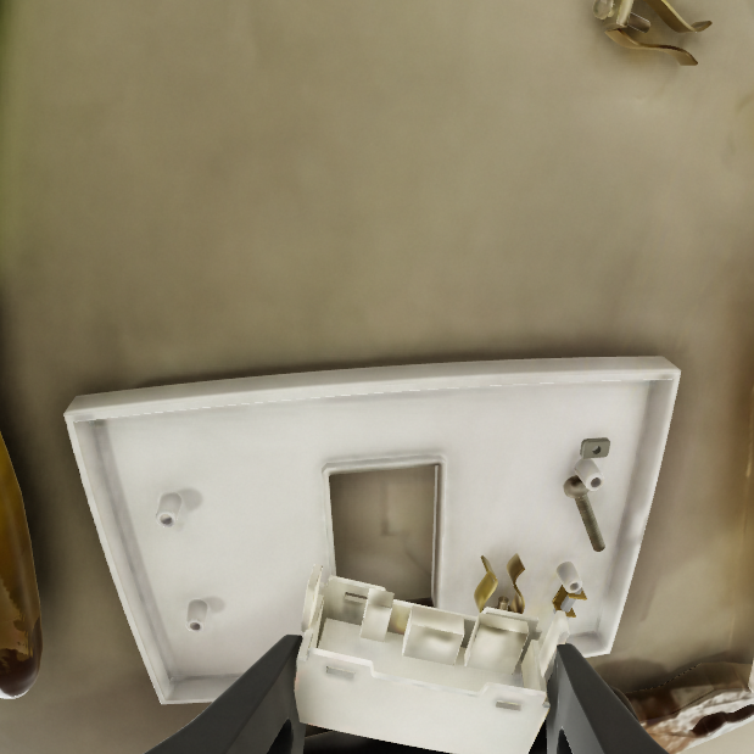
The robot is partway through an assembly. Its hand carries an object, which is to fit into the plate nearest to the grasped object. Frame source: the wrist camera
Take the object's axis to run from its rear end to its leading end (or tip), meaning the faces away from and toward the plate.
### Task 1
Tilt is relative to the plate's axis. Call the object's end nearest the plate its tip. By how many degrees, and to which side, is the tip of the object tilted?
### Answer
11° to the right

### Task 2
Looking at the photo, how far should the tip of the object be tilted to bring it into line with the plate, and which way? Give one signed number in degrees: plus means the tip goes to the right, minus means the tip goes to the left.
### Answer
-11°

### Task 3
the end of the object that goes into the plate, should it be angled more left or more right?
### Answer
left

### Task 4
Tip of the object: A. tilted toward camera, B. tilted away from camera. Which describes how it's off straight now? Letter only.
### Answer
B

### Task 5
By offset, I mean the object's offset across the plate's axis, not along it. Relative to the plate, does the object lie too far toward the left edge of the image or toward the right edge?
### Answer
It lies too far toward the right edge.

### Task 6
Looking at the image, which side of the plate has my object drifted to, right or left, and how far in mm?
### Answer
Right, 4 mm

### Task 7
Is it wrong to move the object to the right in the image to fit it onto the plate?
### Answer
Yes

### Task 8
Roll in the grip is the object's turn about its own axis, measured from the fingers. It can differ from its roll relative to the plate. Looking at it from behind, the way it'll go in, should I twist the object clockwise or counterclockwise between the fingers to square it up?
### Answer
counterclockwise

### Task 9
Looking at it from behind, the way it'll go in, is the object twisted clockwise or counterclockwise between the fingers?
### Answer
clockwise
